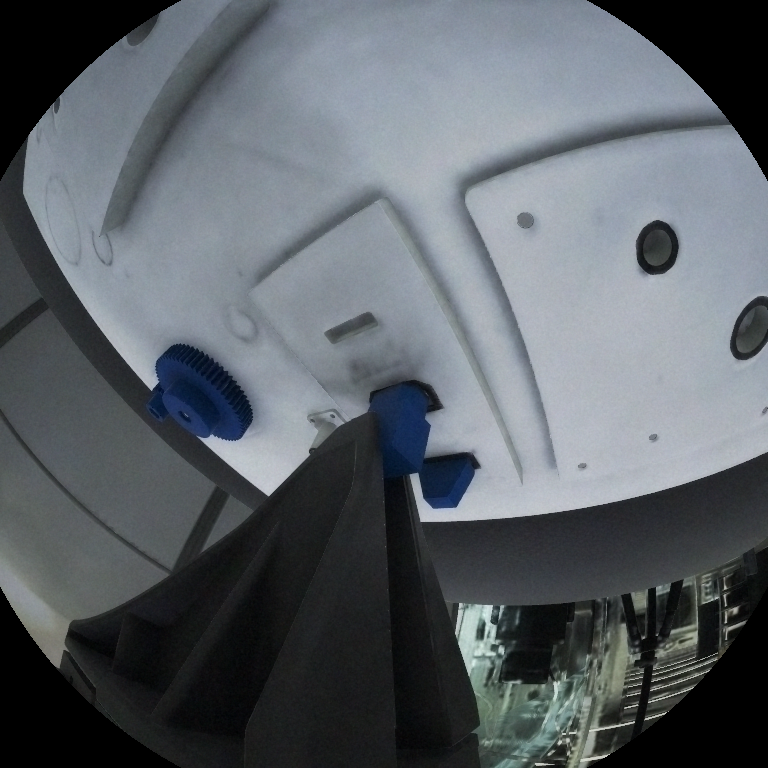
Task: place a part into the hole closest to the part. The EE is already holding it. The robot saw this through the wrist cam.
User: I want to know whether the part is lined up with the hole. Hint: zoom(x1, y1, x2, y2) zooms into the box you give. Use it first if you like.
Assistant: zoom(340, 360, 470, 490)
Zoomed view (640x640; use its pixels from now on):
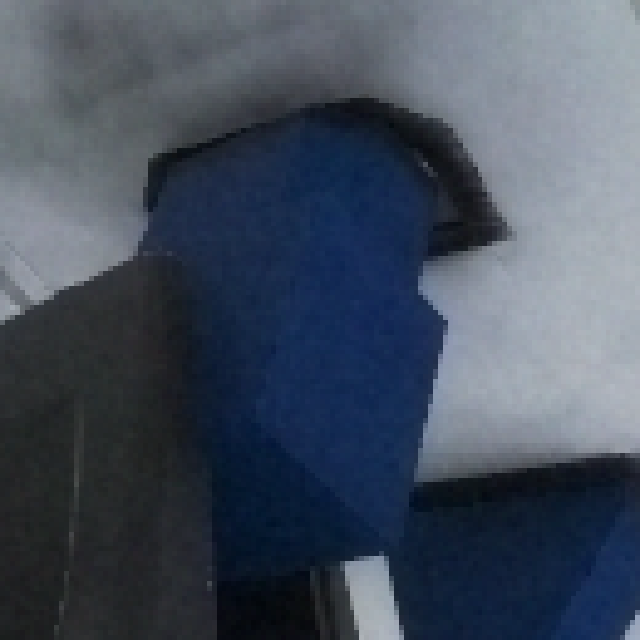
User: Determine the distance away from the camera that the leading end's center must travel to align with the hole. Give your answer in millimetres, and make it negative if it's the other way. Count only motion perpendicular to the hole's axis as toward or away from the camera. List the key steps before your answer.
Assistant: Leading end at (284, 184), hole at (305, 201)
Gap along the axis ≈ 2.4 mm
Pushed straight in, it lands at (293, 157)
Its miss has a component of 38.2 px nearer to the camera
Scale that way ≈ 10.74 px/mm
Offset = 38.2 / 10.74 = 3.6 mm
=> 3.6
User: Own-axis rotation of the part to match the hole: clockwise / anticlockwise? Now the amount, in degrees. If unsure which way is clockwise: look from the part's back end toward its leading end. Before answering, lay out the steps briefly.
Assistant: Across its leading end, its midline runs from (238, 136) to (327, 230)
Matched to the hole, that would run from (247, 132) to (319, 233)
So it's rolled about 8° anticlockwise
=> 8 deg clockwise
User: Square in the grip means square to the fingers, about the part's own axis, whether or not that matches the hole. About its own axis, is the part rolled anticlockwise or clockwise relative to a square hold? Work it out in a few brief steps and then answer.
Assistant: Across its leading end, its midline runs from (238, 136) to (327, 230)
Square in the fingers, that would run from (249, 132) to (317, 233)
So it's rolled about 10° anticlockwise
=> anticlockwise
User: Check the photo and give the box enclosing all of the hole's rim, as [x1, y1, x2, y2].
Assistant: [179, 129, 458, 276]
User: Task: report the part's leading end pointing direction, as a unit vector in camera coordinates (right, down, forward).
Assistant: [0.26, -0.67, 0.70]
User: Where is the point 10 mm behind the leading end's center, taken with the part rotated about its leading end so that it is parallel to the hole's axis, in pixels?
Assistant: (243, 307)
